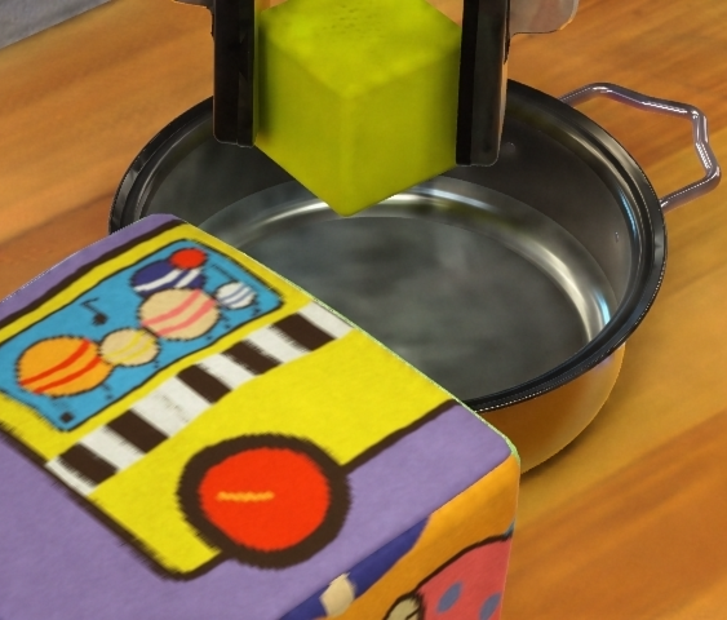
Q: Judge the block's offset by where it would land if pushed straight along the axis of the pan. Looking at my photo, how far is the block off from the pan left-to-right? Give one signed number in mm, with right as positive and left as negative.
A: -5.6 mm
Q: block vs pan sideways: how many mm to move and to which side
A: 5.6 mm, right
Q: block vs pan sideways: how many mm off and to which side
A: 5.6 mm, left
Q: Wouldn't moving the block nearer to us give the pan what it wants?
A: Yes
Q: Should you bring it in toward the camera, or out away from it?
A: In toward the camera
